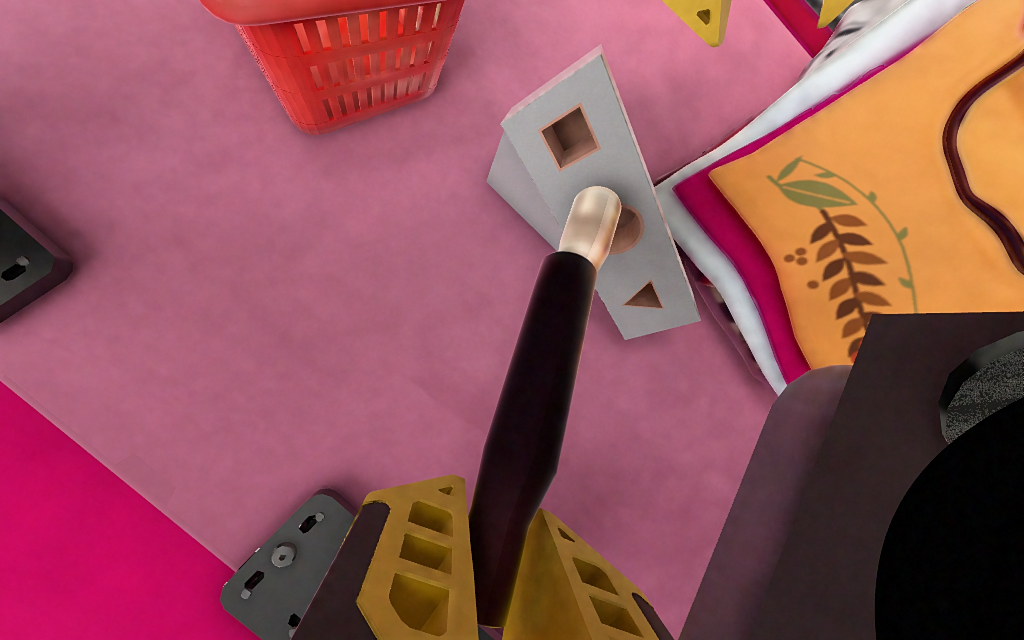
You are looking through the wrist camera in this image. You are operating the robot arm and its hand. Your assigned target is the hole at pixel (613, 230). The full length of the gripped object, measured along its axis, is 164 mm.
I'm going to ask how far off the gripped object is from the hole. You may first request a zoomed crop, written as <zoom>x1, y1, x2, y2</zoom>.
<zoom>440, 80, 730, 370</zoom>
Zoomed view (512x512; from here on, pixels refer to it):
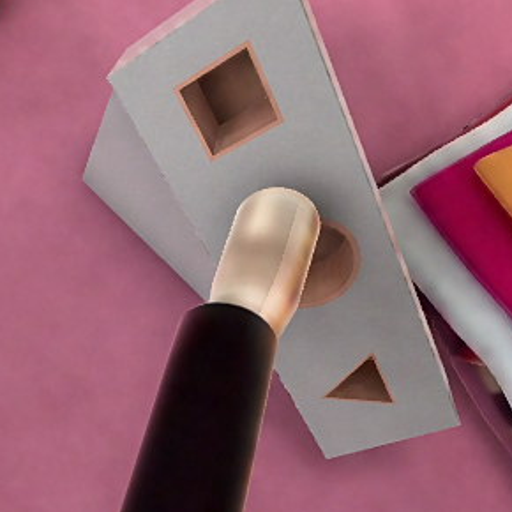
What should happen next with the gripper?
Swing the gripped object's back end 9° to the right and 11° toward the viewer, pivoting on its leading end. Shift the gripped object 7.8 mm to the right and 22.2 mm away from the viewer. Then guide it straight in.
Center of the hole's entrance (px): (305, 266)
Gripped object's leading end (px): (277, 220)
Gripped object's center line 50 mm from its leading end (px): (243, 355)
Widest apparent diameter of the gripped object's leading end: 84 px
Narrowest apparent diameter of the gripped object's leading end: 68 px
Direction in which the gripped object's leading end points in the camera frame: [0.29, -0.81, 0.51]
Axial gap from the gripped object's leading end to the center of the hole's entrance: 12.7 mm
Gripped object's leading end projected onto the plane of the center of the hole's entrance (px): (277, 201)
